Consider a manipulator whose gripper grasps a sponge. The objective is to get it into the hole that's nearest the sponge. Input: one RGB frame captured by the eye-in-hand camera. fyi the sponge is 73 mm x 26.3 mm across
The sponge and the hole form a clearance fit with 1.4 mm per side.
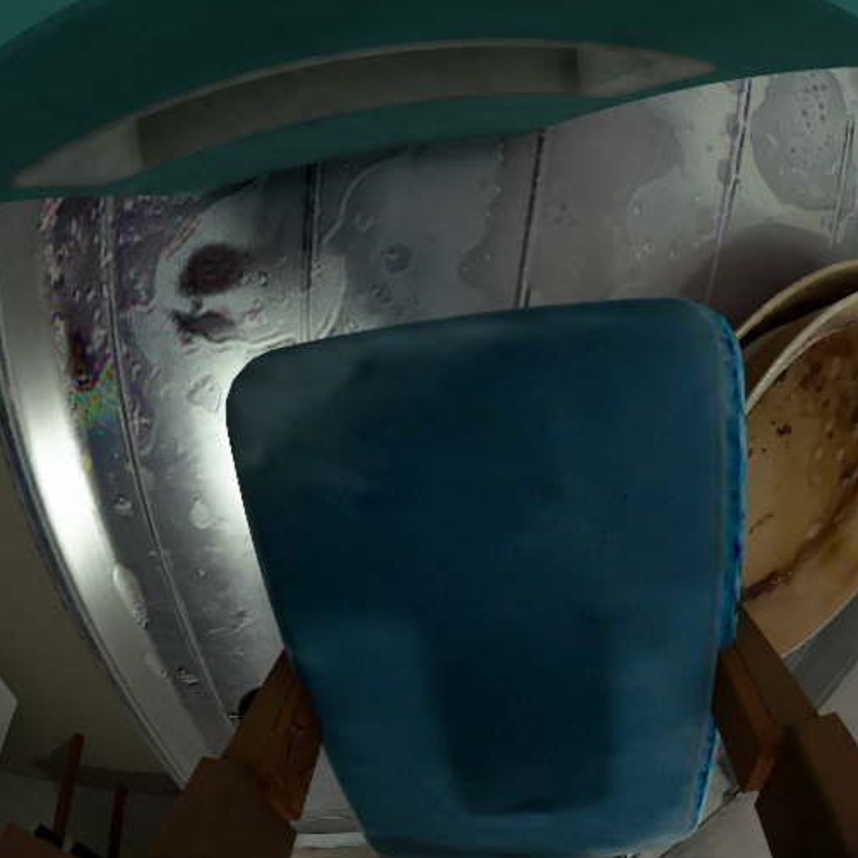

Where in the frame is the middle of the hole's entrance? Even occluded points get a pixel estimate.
(364, 85)
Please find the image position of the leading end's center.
(471, 319)
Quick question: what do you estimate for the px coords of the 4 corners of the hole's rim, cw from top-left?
(55, 158), (672, 60), (579, 93), (143, 167)
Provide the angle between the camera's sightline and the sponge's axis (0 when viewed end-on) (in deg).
85.1°
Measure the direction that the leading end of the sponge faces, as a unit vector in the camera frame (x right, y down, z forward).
[-0.12, -0.96, -0.26]
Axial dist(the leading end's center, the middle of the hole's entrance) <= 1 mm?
no
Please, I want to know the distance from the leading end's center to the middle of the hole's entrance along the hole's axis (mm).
36.5 mm
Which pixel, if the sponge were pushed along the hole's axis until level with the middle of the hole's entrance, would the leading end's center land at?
(441, 72)
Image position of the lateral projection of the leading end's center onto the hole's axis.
(401, 327)
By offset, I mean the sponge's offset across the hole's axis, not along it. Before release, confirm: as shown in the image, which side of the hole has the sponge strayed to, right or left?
Right
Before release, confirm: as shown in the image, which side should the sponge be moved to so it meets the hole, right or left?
Left
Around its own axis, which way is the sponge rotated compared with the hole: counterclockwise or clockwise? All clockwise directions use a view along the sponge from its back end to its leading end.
counterclockwise
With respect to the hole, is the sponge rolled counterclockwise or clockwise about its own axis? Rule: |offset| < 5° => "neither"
counterclockwise
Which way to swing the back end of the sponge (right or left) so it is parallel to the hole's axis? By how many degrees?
right, 1.1°
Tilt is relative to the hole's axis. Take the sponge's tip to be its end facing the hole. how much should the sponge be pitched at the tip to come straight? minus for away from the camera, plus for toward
+19.2°
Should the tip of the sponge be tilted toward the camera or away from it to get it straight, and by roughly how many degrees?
Toward the camera, 19.2°
